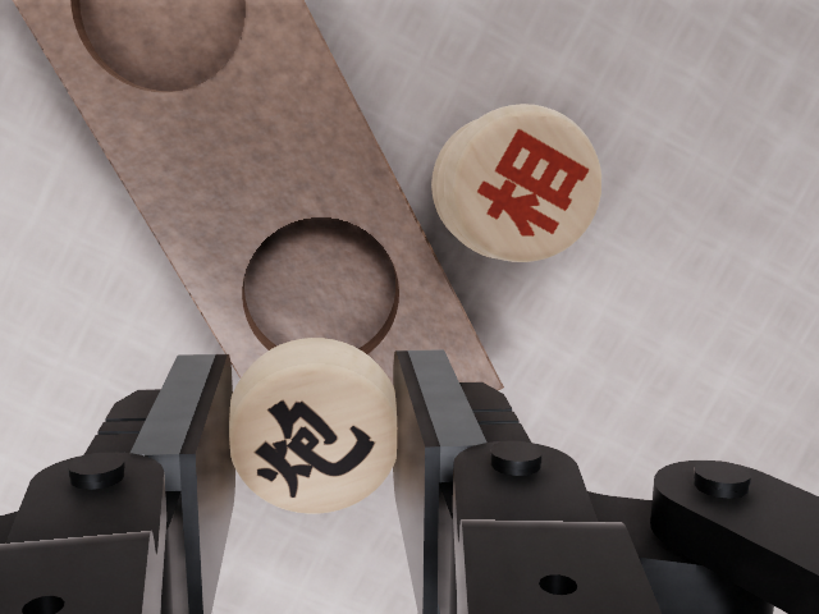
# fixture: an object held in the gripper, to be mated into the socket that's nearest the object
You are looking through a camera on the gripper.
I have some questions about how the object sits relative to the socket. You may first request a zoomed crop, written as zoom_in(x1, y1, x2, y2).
zoom_in(130, 140, 530, 540)
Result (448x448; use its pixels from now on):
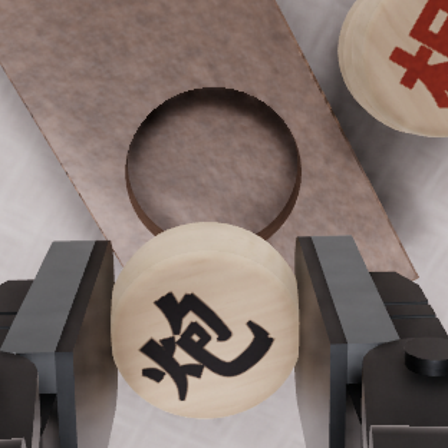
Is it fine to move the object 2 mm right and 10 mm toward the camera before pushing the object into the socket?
No. Swing the object's tail end 8° toward the camera, pivoting on its leading end. Then make that move, and push it straight in.
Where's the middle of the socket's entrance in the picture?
(214, 174)
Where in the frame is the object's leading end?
(206, 300)
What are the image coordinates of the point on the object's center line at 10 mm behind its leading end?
(207, 338)
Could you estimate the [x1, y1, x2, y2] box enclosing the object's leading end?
[115, 217, 297, 377]
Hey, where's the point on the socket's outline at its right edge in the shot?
(301, 169)
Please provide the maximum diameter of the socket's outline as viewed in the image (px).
176 px
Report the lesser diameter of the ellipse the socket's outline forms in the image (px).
169 px
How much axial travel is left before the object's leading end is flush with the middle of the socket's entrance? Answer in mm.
Unclear when looking along the axis: about 16 to 34 mm. A look from the side would help.
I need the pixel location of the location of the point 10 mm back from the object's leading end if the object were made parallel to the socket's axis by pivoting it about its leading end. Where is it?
(207, 328)
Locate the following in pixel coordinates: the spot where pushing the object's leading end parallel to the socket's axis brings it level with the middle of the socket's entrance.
(204, 238)
